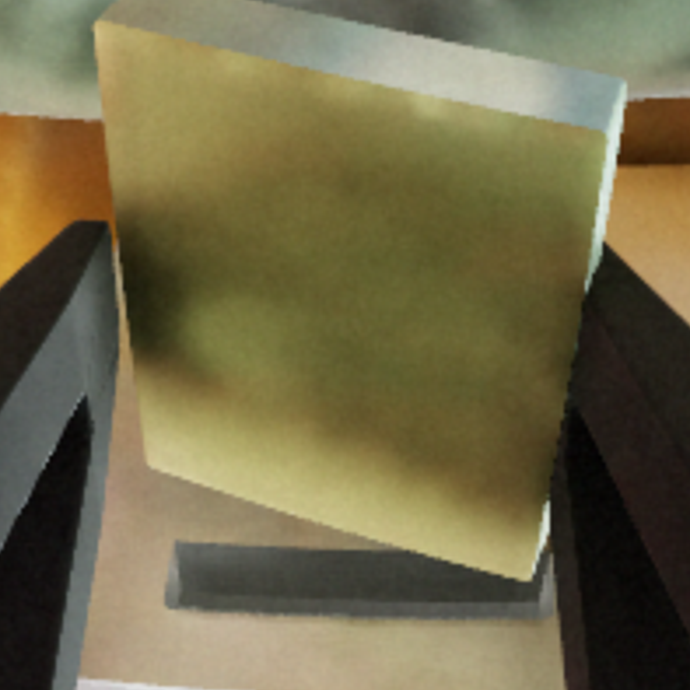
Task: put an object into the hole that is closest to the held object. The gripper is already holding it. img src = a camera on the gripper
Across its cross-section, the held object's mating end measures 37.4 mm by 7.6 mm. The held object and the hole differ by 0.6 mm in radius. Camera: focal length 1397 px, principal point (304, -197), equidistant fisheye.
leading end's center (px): (344, 502)
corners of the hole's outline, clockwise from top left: (173, 540), (549, 551), (554, 620), (162, 608)
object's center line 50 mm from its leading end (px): (354, 61)
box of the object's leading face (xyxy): [144, 417, 551, 588]
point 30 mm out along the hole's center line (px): (364, 397)
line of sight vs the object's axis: 38°
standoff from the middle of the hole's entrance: 16 mm
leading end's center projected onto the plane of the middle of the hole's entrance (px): (343, 590)
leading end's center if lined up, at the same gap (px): (362, 495)
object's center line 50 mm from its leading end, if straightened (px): (348, 71)

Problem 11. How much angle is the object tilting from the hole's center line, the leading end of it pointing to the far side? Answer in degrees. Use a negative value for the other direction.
-1

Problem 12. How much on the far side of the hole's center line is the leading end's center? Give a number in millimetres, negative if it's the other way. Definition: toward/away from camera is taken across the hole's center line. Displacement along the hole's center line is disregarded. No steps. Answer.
-1

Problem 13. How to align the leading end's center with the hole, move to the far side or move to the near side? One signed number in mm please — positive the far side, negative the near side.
+1

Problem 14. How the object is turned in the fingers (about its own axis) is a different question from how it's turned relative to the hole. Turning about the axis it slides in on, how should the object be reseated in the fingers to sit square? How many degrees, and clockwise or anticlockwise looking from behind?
21 degrees anticlockwise

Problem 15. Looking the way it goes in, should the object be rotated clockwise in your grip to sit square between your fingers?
No

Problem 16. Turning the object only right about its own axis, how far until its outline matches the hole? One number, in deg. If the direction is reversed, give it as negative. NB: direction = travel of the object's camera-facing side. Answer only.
+19

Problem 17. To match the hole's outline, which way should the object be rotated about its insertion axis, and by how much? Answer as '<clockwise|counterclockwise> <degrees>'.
counterclockwise 19
